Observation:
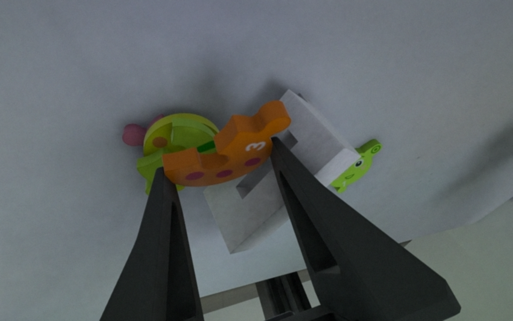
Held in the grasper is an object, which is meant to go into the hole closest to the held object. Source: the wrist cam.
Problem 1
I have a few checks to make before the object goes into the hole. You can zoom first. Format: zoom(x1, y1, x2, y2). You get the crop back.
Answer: zoom(160, 70, 340, 250)
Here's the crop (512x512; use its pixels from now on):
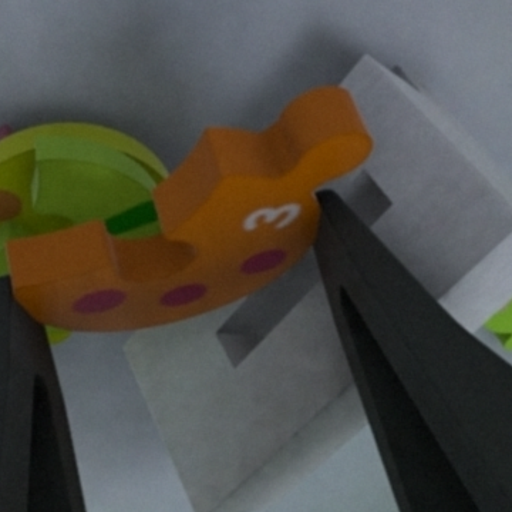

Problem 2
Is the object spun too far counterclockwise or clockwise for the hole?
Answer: Clockwise

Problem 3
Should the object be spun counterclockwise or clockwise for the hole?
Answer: Counterclockwise

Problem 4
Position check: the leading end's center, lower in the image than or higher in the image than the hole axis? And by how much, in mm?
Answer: 0.4 mm lower

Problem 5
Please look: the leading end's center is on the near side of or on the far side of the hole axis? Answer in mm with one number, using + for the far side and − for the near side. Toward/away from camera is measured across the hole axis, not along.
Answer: 0.2

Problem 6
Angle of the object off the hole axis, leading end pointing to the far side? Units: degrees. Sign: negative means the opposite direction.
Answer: 6.4

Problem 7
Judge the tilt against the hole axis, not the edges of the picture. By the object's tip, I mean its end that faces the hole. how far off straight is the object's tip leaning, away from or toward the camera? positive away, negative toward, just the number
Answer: +6.4°

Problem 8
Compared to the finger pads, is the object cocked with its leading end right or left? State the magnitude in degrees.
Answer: 35.5° right

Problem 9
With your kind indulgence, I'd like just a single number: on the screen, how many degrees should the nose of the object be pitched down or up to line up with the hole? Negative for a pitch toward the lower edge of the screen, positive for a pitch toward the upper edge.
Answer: +3.1°

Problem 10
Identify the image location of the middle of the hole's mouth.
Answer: (295, 274)

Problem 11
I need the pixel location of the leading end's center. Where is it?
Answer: (256, 269)

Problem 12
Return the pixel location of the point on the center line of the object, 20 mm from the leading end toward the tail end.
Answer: (189, 250)

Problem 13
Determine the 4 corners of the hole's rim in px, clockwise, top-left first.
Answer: (364, 168), (393, 203), (234, 369), (215, 333)

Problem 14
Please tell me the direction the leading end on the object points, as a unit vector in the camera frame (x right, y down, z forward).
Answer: [0.54, 0.17, 0.82]

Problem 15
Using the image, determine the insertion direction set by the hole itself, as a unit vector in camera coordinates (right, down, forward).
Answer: [0.64, 0.14, 0.76]

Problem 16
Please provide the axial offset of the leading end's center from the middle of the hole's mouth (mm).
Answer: 12.2

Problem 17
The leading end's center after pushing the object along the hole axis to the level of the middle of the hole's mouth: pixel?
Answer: (294, 276)
